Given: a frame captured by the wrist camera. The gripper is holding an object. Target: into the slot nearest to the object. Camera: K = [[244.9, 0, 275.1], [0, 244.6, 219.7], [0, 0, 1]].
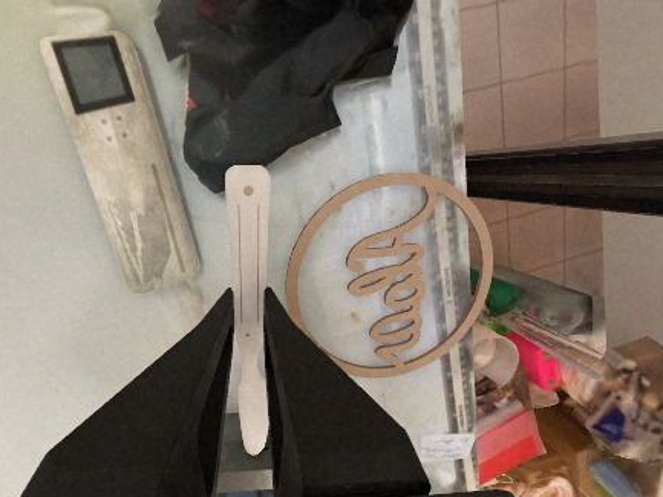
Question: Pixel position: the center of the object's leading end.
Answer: [255, 453]
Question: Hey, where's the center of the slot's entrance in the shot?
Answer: [257, 448]
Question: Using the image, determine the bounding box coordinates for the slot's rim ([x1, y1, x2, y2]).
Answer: [245, 445, 269, 451]
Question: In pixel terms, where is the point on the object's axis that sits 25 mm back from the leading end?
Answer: [255, 432]
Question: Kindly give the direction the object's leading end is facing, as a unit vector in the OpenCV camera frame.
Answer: [-0.03, 0.91, 0.40]
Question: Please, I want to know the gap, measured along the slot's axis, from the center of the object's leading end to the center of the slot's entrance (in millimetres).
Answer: 1.9
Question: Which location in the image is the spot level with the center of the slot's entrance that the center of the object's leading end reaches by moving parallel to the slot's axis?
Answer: [254, 455]
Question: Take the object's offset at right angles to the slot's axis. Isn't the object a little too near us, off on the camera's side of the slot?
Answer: Yes
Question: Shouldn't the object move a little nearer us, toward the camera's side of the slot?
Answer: No
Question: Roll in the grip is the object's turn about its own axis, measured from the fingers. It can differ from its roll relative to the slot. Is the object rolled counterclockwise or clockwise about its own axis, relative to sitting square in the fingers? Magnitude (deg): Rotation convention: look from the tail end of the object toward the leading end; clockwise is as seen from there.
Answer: 7° counterclockwise
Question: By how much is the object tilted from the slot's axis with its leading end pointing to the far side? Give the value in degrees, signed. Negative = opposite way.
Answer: 1
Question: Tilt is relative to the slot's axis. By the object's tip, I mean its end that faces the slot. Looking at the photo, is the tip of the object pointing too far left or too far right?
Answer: It's pointing too far right.
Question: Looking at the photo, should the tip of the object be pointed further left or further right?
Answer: It should be pointed further left.
